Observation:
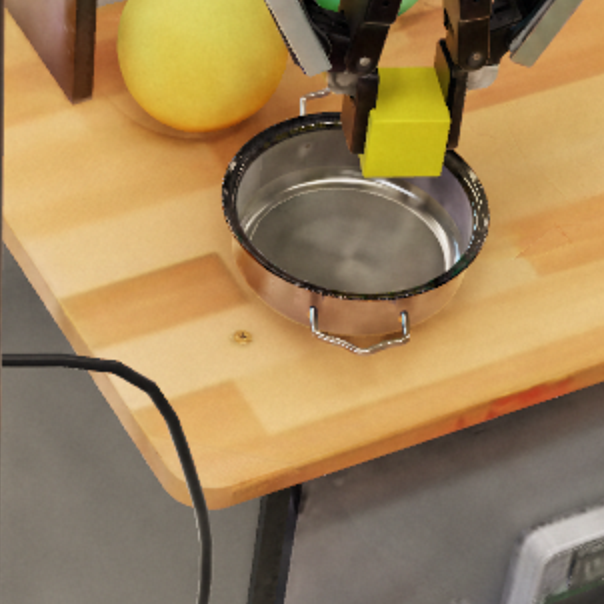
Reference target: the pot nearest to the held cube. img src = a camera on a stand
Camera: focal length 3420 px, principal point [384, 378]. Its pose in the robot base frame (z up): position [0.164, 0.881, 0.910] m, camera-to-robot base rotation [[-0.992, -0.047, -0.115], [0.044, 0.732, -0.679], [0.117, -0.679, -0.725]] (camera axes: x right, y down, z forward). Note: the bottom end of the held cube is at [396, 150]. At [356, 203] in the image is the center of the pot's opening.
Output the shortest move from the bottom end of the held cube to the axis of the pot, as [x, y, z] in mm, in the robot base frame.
[13.1, 9.7, 0.0]
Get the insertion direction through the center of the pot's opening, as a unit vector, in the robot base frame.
[0.00, 0.00, -1.00]
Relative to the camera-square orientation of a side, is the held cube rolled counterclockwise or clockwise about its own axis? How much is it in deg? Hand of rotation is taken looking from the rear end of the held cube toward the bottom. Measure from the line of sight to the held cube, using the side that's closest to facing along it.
15° counterclockwise
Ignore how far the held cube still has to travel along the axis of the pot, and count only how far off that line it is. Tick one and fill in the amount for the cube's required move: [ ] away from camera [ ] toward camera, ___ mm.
Toward camera, 12 mm
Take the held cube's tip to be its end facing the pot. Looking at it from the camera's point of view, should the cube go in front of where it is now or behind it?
front
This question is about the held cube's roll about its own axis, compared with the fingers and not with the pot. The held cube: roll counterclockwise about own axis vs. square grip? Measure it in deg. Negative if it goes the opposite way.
-3
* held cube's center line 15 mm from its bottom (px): [401, 121]
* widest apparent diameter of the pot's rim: 259 px
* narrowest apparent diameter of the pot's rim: 179 px
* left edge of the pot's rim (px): [227, 182]
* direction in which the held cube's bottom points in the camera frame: [-0.12, 0.67, 0.73]
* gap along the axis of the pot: 0.019 m
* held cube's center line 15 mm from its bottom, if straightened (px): [401, 120]
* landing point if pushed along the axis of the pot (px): [390, 186]
